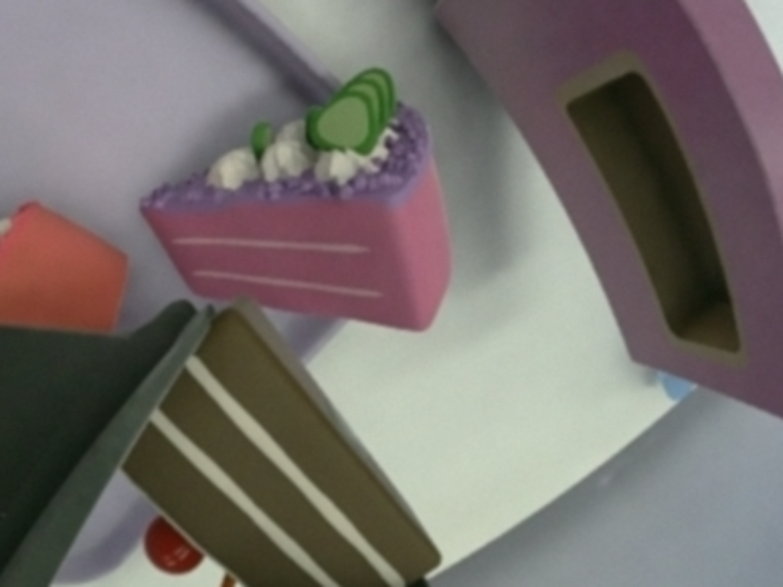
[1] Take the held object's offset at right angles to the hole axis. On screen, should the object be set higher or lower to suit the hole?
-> lower
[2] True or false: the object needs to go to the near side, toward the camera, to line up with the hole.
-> True
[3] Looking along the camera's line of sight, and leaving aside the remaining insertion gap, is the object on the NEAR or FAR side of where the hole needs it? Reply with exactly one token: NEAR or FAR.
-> FAR
